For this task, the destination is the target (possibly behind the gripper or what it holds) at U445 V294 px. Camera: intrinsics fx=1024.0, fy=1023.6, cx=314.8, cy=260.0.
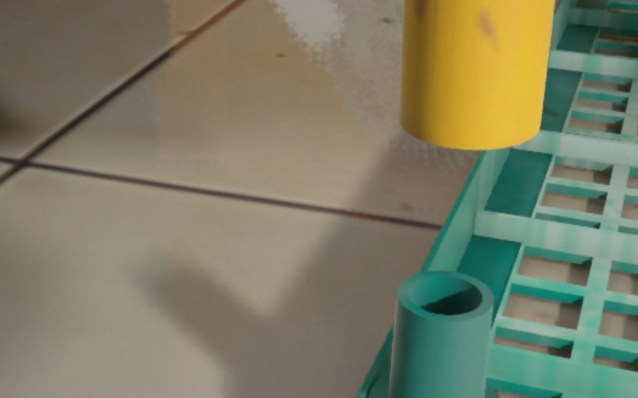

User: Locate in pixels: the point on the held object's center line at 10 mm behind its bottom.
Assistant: (474, 51)
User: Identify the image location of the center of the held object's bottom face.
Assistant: (468, 120)
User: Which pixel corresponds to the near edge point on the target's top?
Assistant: (442, 321)
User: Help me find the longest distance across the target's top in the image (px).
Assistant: 97 px
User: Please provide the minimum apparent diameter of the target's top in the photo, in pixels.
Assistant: 50 px
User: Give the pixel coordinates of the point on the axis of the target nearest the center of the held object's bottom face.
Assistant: (462, 101)
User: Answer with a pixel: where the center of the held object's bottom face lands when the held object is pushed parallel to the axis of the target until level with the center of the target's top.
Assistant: (450, 319)
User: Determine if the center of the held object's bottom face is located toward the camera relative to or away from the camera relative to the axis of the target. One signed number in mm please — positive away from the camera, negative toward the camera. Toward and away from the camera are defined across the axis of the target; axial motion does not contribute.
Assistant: -7
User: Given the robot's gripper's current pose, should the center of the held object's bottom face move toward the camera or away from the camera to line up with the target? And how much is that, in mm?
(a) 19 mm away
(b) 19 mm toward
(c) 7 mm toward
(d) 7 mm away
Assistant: d
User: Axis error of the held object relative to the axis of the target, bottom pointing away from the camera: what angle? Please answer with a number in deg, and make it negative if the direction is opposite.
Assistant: 0.8
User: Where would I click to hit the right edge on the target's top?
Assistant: (494, 299)
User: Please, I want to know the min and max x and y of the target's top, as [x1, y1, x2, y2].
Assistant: [397, 270, 494, 321]
